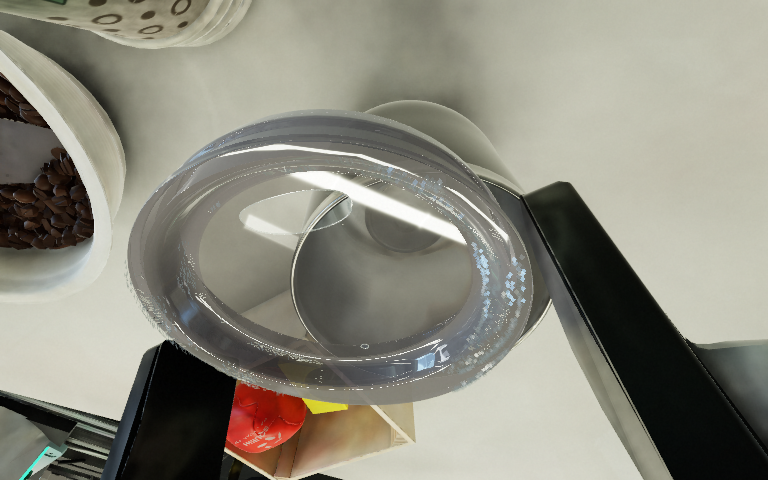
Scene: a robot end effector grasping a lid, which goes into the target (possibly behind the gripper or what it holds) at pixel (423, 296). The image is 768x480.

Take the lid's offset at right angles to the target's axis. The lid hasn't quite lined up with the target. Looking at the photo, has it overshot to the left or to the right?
It has overshot to the left.
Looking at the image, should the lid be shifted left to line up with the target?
No
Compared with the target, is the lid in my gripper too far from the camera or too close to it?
It's too close to the camera.
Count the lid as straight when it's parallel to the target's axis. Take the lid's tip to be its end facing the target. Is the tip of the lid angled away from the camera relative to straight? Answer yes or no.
no
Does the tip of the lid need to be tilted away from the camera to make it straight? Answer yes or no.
yes
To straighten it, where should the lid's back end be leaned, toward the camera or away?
It should be leaned toward the camera.
